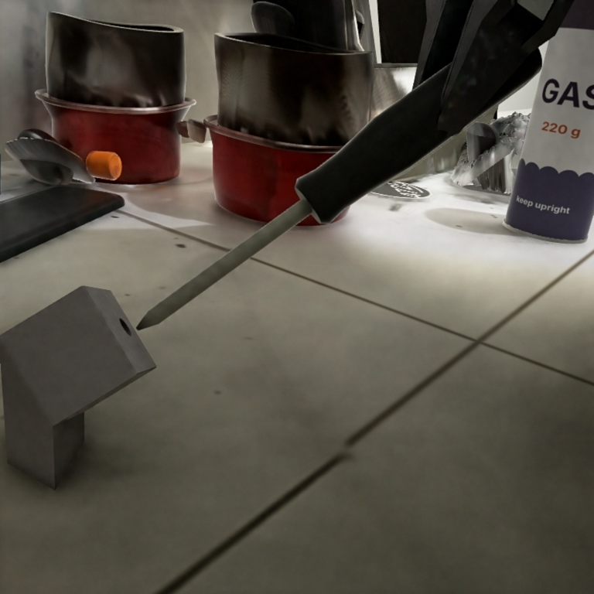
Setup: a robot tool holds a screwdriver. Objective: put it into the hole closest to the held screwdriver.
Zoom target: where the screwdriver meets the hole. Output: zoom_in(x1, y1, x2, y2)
zoom_in(90, 260, 220, 390)
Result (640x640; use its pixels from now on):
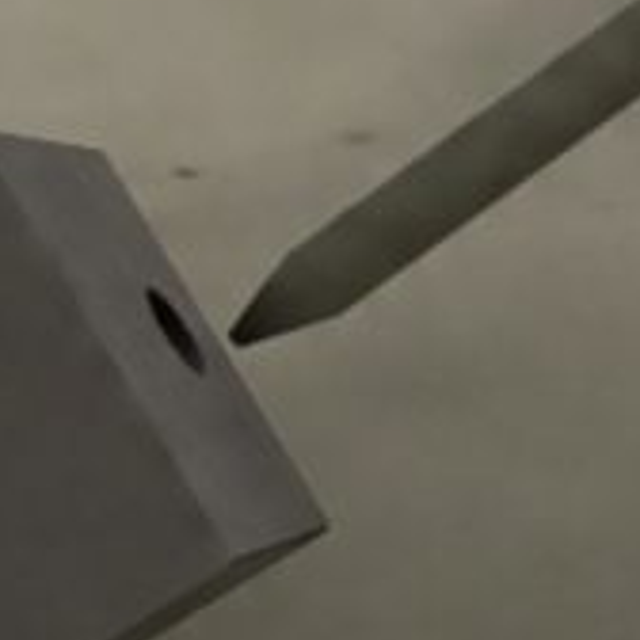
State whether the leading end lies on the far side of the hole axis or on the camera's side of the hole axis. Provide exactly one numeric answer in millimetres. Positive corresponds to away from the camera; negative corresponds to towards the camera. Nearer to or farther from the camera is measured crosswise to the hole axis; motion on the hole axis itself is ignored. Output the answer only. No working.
-2
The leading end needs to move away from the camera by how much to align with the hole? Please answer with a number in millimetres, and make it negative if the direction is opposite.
2
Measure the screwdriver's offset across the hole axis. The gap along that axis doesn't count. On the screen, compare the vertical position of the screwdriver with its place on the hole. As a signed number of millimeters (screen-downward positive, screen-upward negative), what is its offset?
+2 mm
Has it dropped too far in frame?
Yes
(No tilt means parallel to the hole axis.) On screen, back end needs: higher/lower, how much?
Lower, 5°
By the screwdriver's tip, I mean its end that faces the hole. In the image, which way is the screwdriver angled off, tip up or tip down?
Tip down
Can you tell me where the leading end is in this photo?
(233,341)
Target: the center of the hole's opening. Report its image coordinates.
(176,331)
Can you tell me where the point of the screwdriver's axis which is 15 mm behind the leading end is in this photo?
(439,191)
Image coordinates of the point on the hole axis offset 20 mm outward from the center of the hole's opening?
(463,156)
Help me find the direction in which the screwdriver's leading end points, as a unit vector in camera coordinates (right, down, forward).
[-0.81, 0.59, -0.01]
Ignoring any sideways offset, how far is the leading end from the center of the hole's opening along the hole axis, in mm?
3 mm
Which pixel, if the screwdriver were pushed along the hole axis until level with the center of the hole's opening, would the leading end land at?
(189,367)
